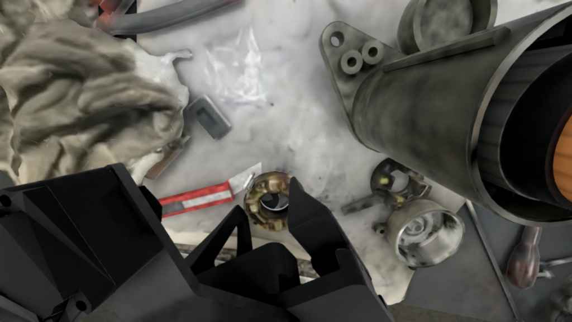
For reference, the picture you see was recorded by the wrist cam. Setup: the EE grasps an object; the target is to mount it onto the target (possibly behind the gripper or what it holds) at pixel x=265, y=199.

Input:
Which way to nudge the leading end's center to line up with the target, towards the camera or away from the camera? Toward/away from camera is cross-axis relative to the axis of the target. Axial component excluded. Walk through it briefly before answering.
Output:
Leading end at (275, 196), target at (265, 199)
Gap along the axis ≈ 6.4 mm
Pushed straight on, it lands at (275, 193)
Its miss has a component of 6.6 px towards the camera
Scale that way ≈ 0.96 px/mm
Offset = 6.6 / 0.96 = 6.9 mm
Answer: Away
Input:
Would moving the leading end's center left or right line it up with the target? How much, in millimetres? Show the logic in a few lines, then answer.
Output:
Leading end at (275, 196), target at (265, 199)
Gap along the axis ≈ 6.4 mm
Pushed straight on, it lands at (275, 193)
Its miss has a component of 9.7 px right
Scale that way ≈ 1.06 px/mm
Offset = 9.7 / 1.06 = 9.2 mm
Answer: Left, 9.2 mm
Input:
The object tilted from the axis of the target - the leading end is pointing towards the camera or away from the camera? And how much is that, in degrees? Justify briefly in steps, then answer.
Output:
Leading end at (275, 196)
50 mm back along its center line: (274, 235)
If it were straight, that would be at (274, 229)
The difference has a component of 6.9 px away from the camera
At about 1.24 px/mm, that's 6.9 / 1.24 = 5.6 mm
Its tail end leans asin(5.6 / 50) = 6° that way, so its leading end points towards the camera
Answer: Towards, 6 deg
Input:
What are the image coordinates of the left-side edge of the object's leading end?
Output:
(246, 194)
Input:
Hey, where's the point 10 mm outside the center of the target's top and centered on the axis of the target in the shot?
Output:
(264, 204)
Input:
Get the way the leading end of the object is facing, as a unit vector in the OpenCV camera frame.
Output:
[-0.02, -0.39, 0.92]
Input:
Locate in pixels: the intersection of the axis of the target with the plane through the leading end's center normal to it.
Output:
(264, 202)
